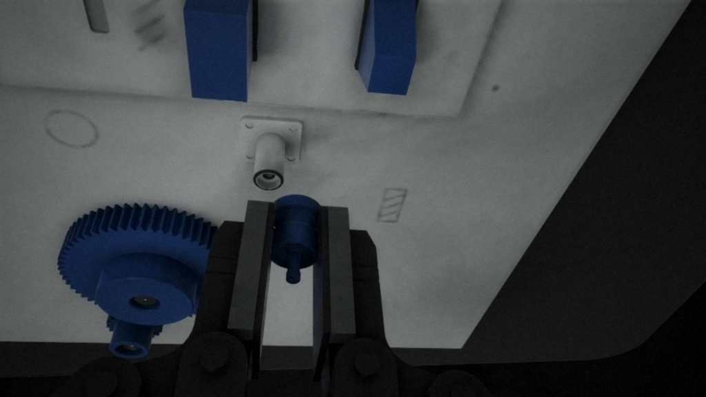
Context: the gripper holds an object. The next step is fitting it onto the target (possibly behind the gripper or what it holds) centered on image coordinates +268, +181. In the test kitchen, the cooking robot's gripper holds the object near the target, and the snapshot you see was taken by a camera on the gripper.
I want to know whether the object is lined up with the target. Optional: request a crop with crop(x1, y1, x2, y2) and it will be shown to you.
crop(190, 100, 390, 300)
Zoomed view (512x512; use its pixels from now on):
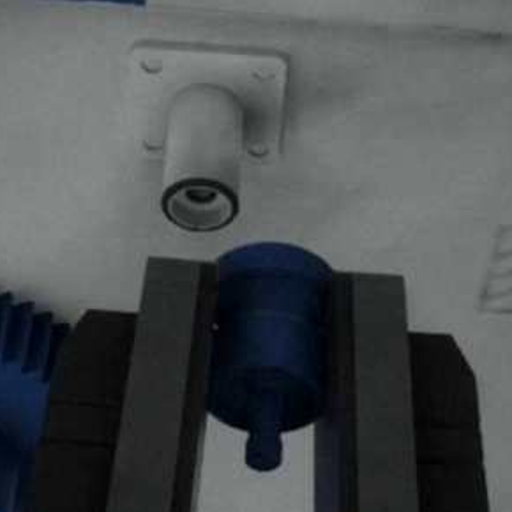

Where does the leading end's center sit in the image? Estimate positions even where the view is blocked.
(271, 281)

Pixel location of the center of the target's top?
(200, 208)

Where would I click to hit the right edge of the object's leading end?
(338, 285)

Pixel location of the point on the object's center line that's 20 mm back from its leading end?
(263, 449)

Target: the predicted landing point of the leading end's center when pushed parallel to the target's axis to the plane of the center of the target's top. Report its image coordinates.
(274, 201)

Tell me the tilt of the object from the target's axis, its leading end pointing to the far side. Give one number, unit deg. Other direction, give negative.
-1

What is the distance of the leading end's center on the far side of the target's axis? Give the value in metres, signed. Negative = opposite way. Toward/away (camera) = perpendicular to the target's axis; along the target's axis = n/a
-0.002

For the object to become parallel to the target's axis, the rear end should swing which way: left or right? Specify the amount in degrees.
right, 1 degree
